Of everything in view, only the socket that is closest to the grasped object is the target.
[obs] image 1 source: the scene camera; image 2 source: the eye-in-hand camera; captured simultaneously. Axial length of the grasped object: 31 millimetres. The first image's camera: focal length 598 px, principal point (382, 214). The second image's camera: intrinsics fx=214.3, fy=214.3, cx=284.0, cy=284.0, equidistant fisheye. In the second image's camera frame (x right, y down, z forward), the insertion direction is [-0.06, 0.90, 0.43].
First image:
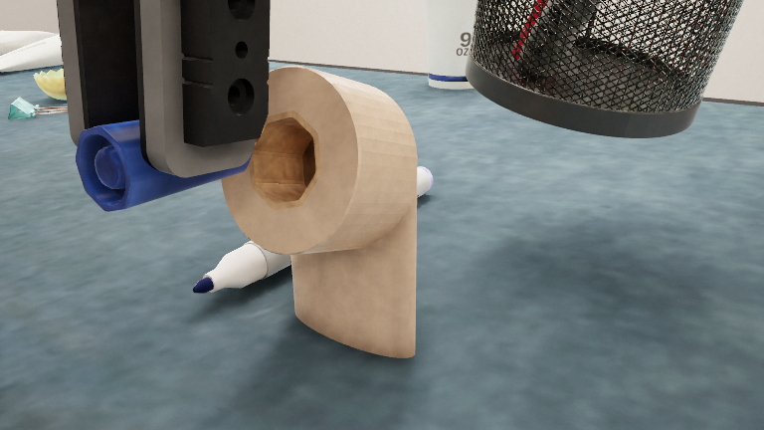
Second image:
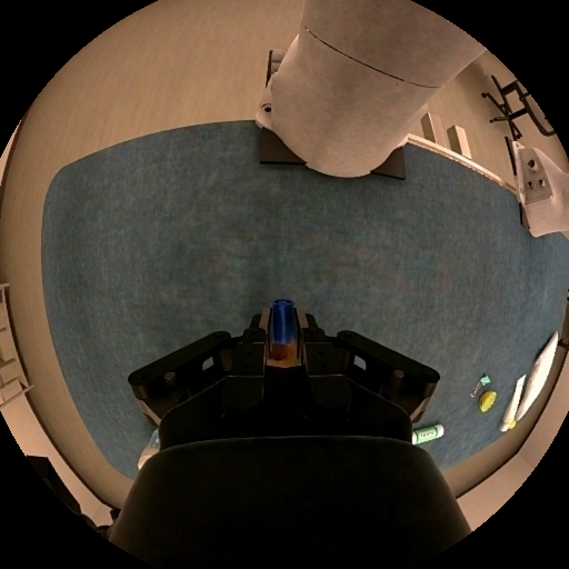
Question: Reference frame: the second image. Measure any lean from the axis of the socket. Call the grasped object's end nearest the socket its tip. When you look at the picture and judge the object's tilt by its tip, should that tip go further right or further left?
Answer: The tip should go further left.
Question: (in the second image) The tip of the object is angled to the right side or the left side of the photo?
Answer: It is angled to the right side.
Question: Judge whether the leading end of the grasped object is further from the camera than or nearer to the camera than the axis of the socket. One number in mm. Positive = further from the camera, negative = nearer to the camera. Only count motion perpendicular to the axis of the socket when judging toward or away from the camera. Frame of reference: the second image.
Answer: -3
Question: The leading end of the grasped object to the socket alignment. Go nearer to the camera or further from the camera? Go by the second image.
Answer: Further
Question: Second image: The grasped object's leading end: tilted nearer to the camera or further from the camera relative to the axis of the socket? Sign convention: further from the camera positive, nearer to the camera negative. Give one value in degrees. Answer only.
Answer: -14
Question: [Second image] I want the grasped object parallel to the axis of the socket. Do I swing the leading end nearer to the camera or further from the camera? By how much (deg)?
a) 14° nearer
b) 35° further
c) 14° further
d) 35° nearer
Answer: c
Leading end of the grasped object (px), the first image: (227, 141)
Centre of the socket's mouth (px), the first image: (283, 160)
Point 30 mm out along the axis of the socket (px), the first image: (179, 151)
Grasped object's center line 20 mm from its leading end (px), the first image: (152, 158)
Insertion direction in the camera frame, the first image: [0.56, -0.01, 0.83]
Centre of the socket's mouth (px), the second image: (278, 351)
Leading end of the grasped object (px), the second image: (283, 340)
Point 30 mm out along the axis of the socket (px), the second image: (279, 322)
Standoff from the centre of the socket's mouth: 15 mm
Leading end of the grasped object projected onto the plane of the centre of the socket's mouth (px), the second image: (281, 353)
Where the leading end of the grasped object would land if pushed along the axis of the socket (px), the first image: (275, 147)
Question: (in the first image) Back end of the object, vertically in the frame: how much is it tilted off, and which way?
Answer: 15°, down
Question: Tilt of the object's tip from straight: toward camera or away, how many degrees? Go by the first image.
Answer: Away, 2°
